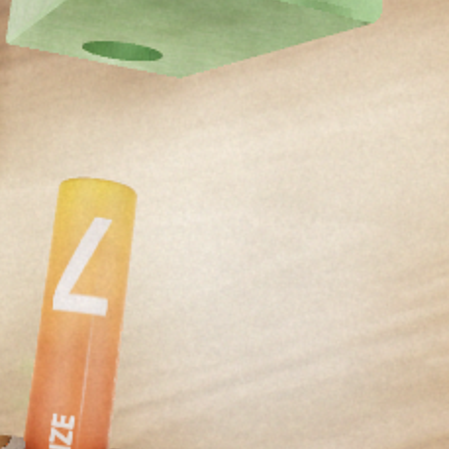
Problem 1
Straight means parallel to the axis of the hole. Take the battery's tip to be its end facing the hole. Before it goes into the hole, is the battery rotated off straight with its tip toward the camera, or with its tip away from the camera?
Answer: It's rotated with its tip away from the camera.
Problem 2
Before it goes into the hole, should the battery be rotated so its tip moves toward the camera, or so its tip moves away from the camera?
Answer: It should be rotated so its tip moves toward the camera.
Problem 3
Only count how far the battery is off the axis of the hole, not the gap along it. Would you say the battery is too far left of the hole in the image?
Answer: Yes
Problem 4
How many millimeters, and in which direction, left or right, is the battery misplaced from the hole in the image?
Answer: 0.7 mm, left
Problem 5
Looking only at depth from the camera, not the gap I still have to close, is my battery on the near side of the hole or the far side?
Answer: It's on the near side.
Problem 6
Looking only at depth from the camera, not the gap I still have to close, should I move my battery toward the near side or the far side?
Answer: Toward the far side.
